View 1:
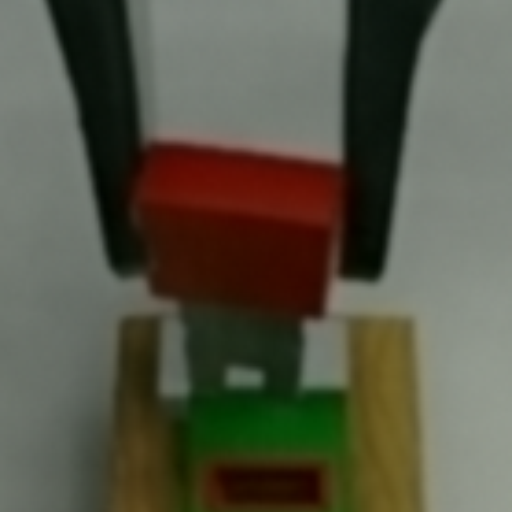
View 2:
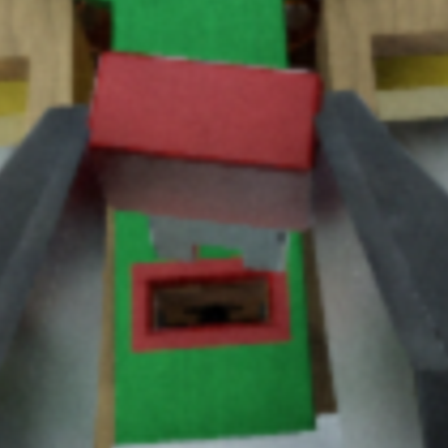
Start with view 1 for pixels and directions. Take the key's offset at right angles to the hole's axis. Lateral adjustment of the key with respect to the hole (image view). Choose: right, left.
Right

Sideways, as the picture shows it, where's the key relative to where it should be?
Too far left

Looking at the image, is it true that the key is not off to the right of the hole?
Yes

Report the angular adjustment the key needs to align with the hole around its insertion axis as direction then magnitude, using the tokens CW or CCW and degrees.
CCW 10

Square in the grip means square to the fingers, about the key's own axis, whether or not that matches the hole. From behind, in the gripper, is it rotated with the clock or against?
with

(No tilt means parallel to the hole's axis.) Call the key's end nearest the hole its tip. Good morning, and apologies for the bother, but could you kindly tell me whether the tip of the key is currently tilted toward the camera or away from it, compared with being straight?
Away

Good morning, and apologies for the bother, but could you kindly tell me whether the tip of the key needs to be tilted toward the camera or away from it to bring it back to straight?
Toward

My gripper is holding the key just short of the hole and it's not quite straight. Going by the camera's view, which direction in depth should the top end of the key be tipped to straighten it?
Away from the camera
